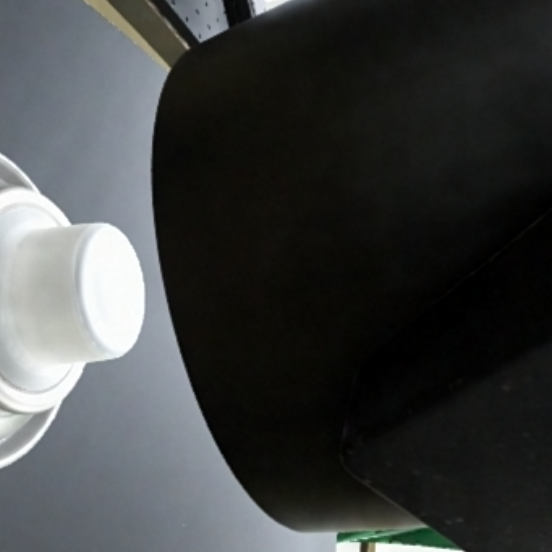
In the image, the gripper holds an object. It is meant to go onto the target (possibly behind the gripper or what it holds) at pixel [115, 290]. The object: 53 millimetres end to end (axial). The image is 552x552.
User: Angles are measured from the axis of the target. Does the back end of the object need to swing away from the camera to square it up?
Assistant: Yes
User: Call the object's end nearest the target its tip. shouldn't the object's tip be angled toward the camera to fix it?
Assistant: yes
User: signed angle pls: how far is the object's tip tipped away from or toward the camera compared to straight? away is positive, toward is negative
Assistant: +9.8°
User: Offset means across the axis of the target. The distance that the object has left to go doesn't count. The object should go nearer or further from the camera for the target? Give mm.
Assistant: Further, 4.7 mm.
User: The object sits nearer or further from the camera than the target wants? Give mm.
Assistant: Nearer, 4.7 mm.
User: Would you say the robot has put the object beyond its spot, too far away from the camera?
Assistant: No
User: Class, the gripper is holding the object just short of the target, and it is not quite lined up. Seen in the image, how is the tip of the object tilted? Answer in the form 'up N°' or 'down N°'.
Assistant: down 7.2°
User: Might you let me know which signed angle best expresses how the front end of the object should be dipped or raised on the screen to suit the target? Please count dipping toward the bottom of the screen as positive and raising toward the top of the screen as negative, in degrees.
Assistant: -7.2°
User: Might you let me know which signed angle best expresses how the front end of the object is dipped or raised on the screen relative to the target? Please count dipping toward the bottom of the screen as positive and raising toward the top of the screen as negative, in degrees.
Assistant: +7.2°
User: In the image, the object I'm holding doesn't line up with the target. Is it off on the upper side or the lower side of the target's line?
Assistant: lower
